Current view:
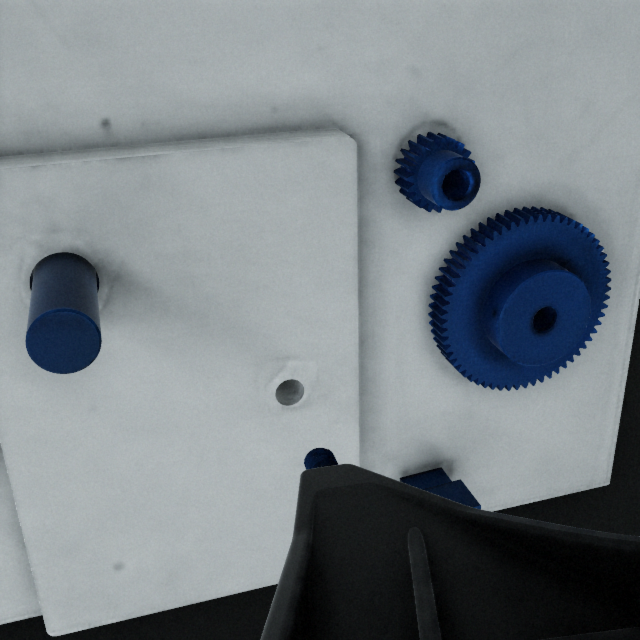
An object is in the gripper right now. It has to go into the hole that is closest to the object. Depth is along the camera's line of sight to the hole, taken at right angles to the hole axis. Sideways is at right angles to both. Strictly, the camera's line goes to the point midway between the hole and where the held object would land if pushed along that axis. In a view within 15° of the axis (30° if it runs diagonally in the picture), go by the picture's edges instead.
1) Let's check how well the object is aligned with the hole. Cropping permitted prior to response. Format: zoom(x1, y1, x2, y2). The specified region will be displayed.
zoom(210, 350, 370, 510)
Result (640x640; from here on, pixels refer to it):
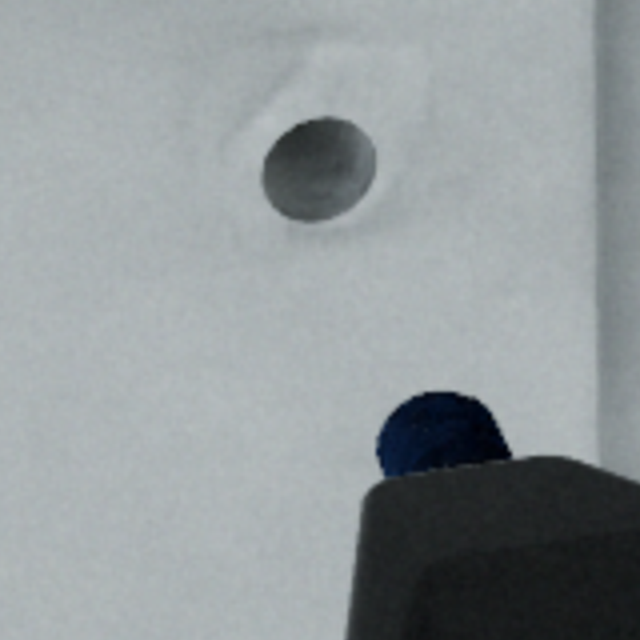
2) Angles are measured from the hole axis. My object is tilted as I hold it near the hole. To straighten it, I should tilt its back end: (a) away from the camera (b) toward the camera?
a
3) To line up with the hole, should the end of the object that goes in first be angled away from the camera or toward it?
toward
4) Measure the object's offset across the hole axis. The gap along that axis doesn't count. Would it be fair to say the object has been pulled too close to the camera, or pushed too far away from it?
pulled
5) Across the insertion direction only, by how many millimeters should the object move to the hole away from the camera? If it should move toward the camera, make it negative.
+2.1 mm
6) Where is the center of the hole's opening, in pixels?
(320, 171)
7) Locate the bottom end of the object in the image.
(438, 443)
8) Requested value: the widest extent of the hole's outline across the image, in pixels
117
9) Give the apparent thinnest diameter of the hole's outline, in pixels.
98
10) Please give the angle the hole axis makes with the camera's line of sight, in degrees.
33
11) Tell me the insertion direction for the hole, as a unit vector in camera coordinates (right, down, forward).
[-0.29, -0.40, 0.87]
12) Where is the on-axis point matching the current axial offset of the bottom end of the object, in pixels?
(469, 455)
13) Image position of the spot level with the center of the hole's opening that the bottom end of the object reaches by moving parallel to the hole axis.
(292, 158)
